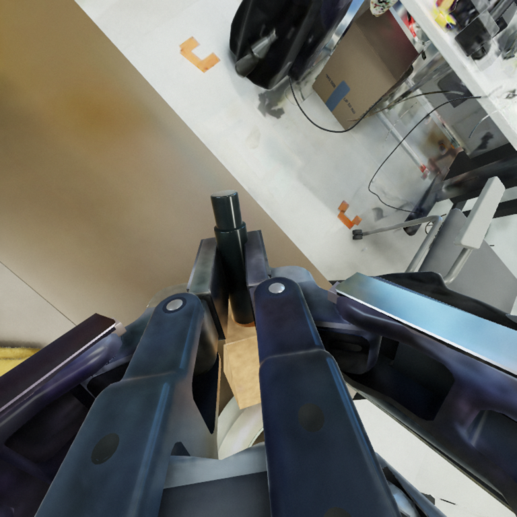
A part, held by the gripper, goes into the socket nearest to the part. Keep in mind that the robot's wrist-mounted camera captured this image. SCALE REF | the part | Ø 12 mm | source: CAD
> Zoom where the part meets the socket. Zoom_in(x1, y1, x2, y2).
zoom_in(190, 240, 320, 370)
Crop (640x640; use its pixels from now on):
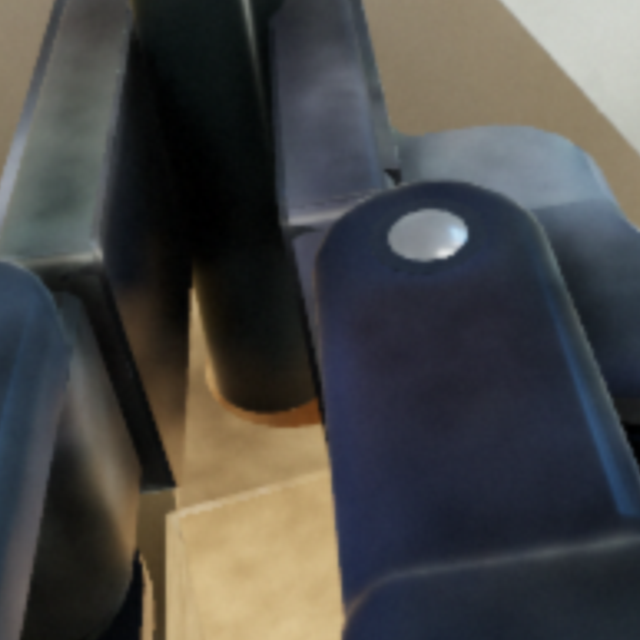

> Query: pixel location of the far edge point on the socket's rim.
(289, 299)

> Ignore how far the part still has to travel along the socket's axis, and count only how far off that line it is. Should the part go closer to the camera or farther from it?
Farther

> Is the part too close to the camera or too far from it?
Too close

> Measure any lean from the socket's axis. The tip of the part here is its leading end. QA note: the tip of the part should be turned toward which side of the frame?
Left

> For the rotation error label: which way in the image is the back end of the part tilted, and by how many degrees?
Left, 2°

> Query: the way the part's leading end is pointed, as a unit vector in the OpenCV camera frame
[0.11, 0.86, 0.49]

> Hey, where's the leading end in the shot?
(276, 368)

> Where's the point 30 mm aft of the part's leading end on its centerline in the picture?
(226, 94)

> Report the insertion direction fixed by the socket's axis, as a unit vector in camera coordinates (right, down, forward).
[0.08, 0.87, 0.48]

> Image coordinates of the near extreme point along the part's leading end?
(282, 414)

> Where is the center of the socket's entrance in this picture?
(298, 358)

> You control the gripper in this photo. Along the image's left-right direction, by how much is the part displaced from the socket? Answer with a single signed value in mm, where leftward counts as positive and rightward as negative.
+2 mm

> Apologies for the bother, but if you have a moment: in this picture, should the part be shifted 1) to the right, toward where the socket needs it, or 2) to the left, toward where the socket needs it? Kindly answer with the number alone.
1

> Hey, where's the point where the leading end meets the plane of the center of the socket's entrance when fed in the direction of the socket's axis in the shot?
(277, 375)
